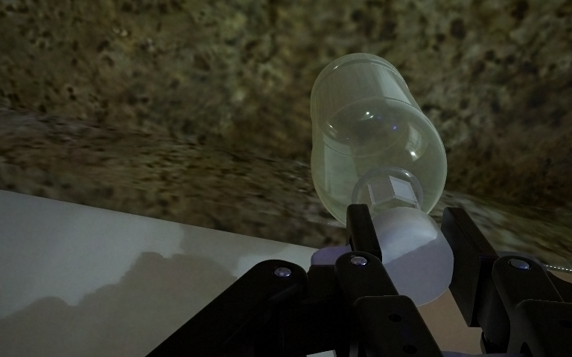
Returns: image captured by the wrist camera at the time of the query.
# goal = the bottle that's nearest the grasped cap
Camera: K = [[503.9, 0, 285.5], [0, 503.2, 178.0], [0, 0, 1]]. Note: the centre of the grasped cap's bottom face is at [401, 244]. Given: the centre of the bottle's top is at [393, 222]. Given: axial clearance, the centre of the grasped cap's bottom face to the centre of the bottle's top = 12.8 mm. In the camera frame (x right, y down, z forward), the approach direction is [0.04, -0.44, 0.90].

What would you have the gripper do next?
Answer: Tilt the grasped cap's back end 2 degrees left and 9 degrees away from the camera, pivoting on its leading end. Shift the grasped cap 1.6 mm towards the camera. Then guide it straight on.
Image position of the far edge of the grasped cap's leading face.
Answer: [411, 279]
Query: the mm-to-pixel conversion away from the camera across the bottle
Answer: 2.3
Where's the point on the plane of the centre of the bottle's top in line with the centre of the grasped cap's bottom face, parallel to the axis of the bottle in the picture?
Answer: [395, 225]
